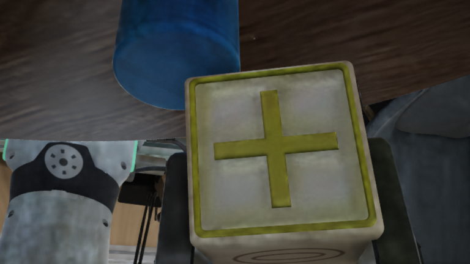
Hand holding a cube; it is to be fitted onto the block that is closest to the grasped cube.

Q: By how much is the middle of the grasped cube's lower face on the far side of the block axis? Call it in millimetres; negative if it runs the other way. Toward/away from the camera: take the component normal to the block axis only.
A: -8.3

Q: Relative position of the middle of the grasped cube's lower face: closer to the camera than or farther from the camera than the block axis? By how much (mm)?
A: closer, 8.3 mm
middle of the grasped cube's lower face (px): x=271, y=105

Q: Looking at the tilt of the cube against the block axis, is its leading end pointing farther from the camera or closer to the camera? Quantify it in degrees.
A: closer, 9.0°

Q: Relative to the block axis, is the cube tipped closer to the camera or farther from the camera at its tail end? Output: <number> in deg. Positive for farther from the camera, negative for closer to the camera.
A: 9.0
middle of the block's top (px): x=176, y=74
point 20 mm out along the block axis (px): x=172, y=148
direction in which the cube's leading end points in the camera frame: [-0.03, -0.91, 0.41]

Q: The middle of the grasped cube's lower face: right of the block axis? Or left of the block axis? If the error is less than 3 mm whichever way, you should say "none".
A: right

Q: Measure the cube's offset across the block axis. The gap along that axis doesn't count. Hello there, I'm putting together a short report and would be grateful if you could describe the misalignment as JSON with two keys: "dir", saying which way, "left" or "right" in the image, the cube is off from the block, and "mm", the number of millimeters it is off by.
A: {"dir": "right", "mm": 20.3}

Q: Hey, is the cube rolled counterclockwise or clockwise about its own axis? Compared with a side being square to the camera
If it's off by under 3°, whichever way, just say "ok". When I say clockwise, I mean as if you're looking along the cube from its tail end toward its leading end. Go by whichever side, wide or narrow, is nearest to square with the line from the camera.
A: ok
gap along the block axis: 15.1 mm
